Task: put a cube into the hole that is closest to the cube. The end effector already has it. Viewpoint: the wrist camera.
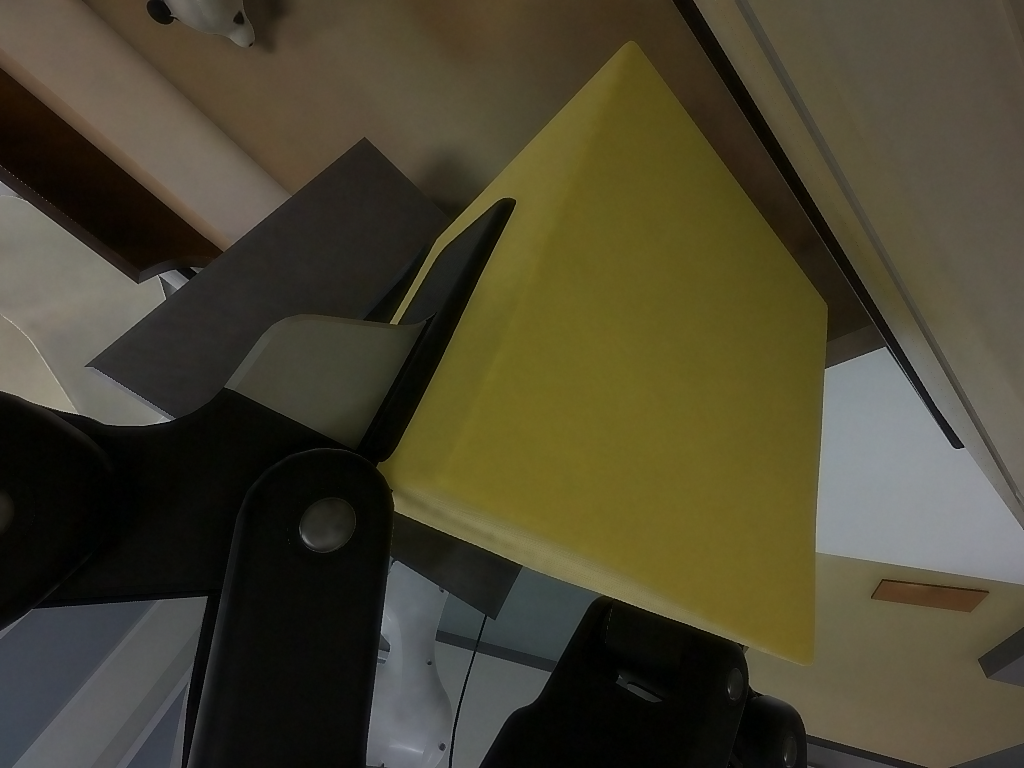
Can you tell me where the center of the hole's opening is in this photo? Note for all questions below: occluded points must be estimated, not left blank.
[447, 386]
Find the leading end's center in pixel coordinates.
[484, 405]
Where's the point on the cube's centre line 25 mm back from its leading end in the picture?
[548, 391]
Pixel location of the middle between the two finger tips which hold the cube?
[610, 327]
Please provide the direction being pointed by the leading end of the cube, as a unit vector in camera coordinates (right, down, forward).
[-0.56, 0.15, 0.81]
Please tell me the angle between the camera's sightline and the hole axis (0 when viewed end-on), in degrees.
22°
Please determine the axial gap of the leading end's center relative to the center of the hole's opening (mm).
20 mm
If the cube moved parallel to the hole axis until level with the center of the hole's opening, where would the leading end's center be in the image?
[454, 412]
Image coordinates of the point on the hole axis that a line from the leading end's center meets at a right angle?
[475, 375]
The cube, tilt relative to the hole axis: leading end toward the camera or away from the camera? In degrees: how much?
Toward, 5°
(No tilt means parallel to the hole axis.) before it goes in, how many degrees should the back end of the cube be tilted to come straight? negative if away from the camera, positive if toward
+5°
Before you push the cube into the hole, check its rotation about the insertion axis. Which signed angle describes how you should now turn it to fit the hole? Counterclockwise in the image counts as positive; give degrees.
-9°
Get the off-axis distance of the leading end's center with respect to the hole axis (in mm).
8 mm
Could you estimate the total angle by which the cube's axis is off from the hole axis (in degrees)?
5°
